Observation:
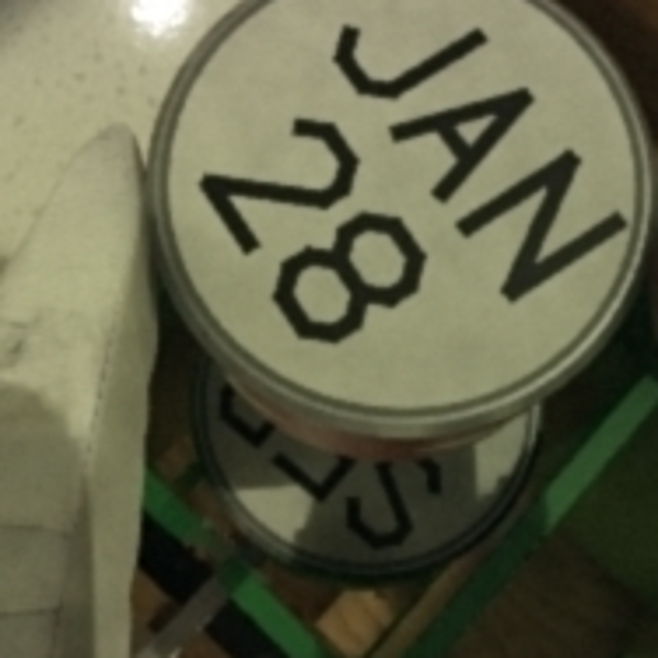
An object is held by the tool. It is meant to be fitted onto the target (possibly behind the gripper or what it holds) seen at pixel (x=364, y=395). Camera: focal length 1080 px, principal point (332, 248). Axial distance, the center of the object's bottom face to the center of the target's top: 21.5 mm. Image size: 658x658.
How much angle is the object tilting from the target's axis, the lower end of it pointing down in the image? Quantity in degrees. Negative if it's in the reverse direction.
-4
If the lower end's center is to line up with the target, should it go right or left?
left
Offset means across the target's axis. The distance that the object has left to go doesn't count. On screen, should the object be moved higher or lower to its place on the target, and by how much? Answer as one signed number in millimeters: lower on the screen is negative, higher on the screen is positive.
-14.2 mm
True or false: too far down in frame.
False
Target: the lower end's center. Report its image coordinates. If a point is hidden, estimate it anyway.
(388, 260)
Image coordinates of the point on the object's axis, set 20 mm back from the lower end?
(394, 218)
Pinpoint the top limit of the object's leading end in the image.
(385, 78)
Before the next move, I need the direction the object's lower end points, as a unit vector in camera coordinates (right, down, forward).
[0.01, 0.26, 0.97]
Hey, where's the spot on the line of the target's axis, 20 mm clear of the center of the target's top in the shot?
(367, 365)
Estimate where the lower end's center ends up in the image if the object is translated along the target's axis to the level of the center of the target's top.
(382, 305)
